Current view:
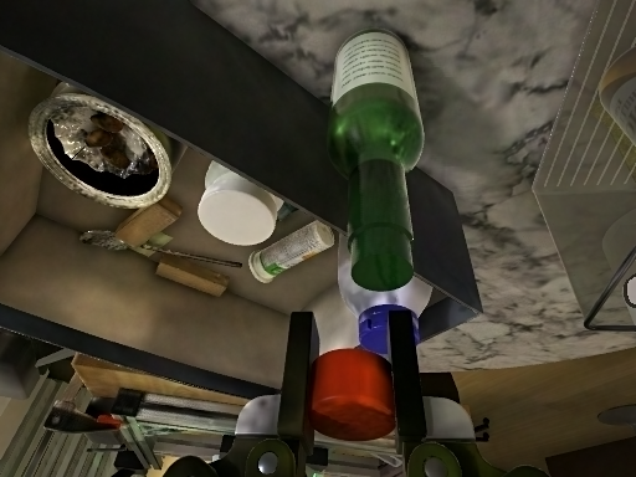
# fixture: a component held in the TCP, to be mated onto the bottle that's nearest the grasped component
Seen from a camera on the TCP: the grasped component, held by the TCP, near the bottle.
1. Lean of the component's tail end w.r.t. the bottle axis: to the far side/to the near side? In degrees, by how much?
8 degrees to the near side
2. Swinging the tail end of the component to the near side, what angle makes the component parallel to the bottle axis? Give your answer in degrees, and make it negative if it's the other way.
-8
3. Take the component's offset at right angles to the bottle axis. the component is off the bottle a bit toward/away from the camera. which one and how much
away, 1.5 mm
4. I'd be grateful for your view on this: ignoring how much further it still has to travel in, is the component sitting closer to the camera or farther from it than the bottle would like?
farther
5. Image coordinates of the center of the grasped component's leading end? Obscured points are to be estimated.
(352, 372)
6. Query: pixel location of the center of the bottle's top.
(381, 273)
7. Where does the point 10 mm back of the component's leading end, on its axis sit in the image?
(351, 404)
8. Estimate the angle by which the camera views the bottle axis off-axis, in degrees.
53
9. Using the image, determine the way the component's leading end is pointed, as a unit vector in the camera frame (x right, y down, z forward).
[0.08, -0.64, 0.77]
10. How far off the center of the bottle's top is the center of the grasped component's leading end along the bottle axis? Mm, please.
36.6 mm
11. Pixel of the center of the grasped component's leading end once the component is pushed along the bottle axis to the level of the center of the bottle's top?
(353, 276)
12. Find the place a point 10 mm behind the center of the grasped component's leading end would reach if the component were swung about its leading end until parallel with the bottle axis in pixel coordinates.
(351, 406)
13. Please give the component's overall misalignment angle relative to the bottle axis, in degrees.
8
